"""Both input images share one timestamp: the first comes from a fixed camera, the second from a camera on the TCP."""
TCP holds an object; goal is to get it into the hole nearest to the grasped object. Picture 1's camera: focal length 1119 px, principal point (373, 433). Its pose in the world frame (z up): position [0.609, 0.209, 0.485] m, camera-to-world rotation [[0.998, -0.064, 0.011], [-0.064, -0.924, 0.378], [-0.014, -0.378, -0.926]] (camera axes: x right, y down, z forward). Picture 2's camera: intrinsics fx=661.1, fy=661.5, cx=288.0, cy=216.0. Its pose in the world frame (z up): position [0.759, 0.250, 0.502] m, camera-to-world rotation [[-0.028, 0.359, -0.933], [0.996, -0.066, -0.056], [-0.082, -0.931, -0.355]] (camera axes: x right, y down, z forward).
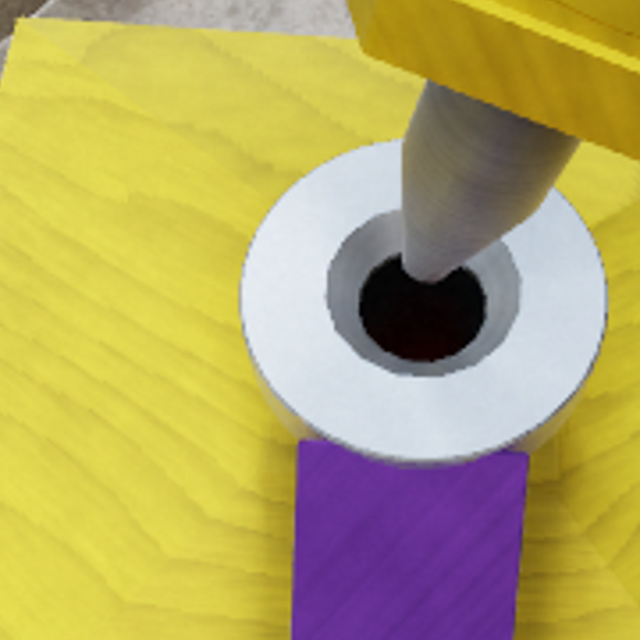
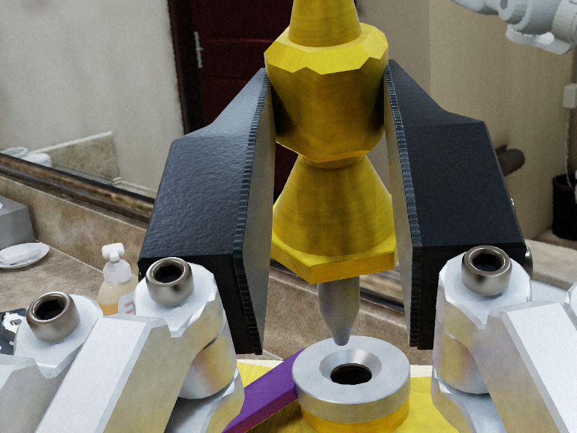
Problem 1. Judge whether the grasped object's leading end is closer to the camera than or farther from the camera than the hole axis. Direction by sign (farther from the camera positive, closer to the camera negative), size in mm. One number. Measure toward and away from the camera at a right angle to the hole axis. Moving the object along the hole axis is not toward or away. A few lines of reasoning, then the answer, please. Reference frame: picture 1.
Picture 1: bottom at (425, 261), hole at (423, 288)
Picture 2: bottom at (341, 340), hole at (350, 366)
Let g be the gap along the axis, d the offset away from picture 1's camera, and s the offset to the right in picture 1
s ≈ 0.0 mm
In picture 1 it looks 2.0 mm out along the axis: 0.49 g + 0.87 d = 2.0
In picture 2 it looks 6.3 mm out along the axis: 0.83 g - 0.06 d - 0.55 s = 6.3
Solving: g = 7.5 mm, d = -1.9 mm
Answer: -1.9

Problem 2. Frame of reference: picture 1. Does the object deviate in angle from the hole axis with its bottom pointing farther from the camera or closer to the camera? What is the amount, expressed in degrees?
closer, 2°
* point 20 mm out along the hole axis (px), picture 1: (431, 134)
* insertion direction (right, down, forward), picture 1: [0.01, 0.38, 0.93]
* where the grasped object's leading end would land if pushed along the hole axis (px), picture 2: (342, 366)
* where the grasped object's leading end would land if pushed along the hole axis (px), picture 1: (422, 310)
